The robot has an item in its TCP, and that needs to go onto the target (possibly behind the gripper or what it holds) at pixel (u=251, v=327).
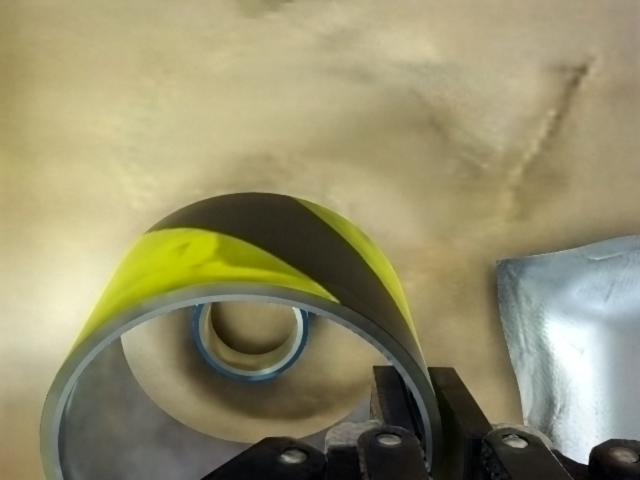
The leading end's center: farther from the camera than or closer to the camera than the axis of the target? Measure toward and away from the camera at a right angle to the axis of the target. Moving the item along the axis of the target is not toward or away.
Closer
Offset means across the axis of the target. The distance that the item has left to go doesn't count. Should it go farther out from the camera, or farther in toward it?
Farther out from the camera, 1.3 mm.
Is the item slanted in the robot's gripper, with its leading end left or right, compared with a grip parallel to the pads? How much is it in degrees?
Left, 0.3°
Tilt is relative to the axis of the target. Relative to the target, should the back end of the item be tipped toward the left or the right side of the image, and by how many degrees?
Toward the left side, 2.1 degrees
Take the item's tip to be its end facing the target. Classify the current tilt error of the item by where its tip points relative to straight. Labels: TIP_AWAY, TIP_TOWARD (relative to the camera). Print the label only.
TIP_TOWARD
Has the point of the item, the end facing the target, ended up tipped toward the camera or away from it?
Toward the camera
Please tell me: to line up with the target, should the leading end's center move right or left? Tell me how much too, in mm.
Left, 2.3 mm
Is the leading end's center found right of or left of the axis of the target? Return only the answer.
Right
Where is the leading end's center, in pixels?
(258, 334)
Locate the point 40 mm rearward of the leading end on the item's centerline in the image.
(248, 424)
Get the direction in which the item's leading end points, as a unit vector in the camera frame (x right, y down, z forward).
[-0.03, -0.39, 0.92]
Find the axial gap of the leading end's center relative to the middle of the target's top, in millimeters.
8.0 mm
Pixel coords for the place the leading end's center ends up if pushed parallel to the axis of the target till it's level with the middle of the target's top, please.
(259, 324)
